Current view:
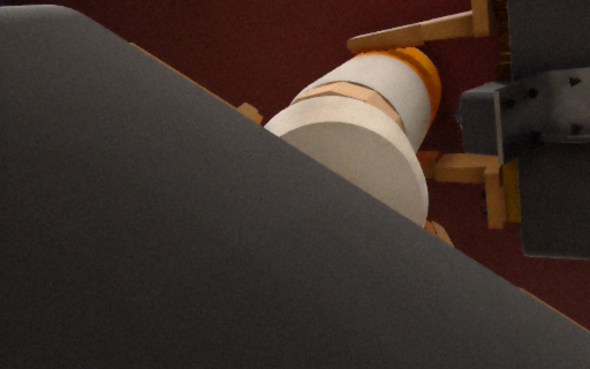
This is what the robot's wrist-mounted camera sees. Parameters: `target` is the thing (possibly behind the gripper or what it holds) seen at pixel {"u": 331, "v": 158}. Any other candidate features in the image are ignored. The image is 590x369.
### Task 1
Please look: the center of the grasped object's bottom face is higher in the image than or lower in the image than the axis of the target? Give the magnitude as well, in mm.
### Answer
higher, 3.9 mm
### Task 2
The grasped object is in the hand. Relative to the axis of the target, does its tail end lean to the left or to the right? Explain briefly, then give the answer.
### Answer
Leading end at (330, 181)
10 mm back along its center line: (330, 193)
If it were straight, that would be at (321, 193)
The difference has a component of 8.9 px to the right
At about 3.44 px/mm, that's 8.9 / 3.44 = 2.6 mm
Its tail end leans asin(2.6 / 10) = 15° that way, so its leading end points to the left
Answer: right
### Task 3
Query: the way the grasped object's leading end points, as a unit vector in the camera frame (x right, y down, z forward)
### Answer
[0.06, -0.33, 0.94]
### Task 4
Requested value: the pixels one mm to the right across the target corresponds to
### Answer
2.8
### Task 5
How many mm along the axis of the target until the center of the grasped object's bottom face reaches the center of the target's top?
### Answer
33.6 mm
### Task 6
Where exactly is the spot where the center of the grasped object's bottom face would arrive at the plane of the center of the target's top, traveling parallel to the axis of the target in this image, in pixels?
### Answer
(356, 150)
